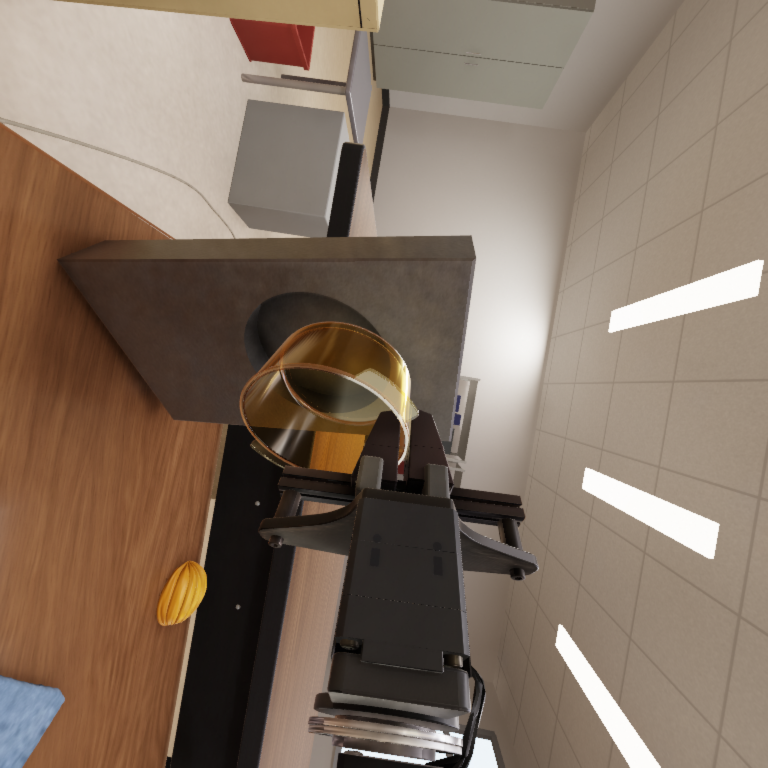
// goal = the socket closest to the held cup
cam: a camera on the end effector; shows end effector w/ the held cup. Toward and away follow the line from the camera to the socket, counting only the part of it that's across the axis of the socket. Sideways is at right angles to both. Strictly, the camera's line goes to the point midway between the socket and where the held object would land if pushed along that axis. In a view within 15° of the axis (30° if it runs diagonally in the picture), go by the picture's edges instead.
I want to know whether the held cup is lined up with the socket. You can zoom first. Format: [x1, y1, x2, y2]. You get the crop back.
[140, 190, 490, 540]
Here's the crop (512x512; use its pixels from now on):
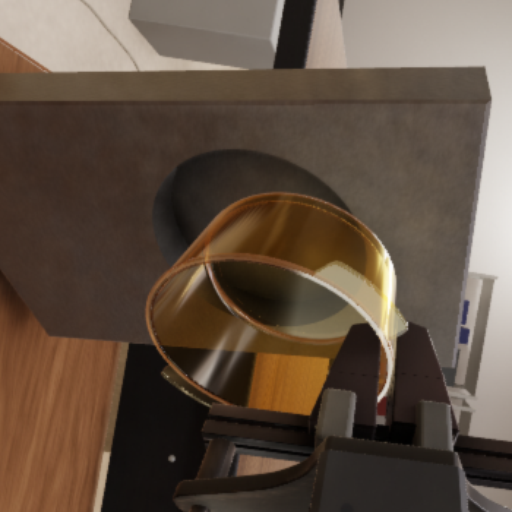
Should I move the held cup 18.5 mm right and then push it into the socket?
Not yet. That move goes the wrong way. Move the held cup 18.5 mm left. Then guide it straight in.
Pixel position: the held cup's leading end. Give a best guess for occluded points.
[299, 276]
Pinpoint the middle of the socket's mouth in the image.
[259, 251]
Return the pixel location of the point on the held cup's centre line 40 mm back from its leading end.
[268, 354]
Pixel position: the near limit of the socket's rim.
[292, 162]
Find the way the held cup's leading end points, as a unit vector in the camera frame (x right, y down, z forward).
[0.17, -0.66, 0.73]
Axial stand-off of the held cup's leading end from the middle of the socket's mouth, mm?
4.0 mm
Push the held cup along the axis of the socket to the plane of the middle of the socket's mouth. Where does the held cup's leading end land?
[301, 270]
